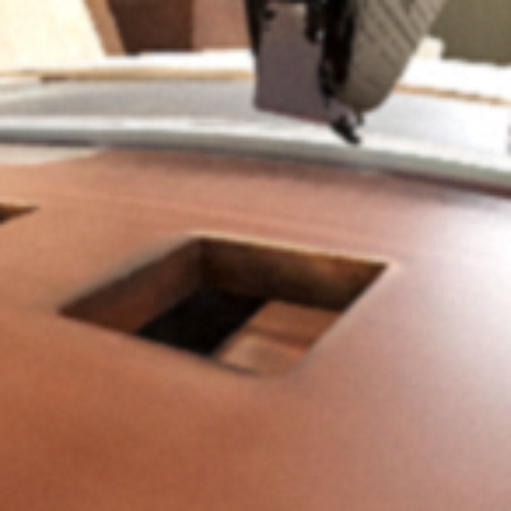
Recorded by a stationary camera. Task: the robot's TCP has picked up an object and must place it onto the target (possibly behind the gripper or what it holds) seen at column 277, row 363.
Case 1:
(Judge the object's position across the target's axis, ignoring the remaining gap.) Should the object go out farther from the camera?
No
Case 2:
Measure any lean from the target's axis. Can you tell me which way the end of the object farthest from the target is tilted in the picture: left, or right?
Right
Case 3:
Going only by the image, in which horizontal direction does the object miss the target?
Rightward
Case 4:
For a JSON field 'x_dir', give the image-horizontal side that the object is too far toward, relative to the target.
right
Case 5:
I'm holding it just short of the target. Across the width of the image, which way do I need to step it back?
To the left.
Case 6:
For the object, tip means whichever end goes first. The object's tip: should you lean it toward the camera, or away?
away
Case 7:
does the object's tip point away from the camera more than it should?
no
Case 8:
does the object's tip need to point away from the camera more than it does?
yes
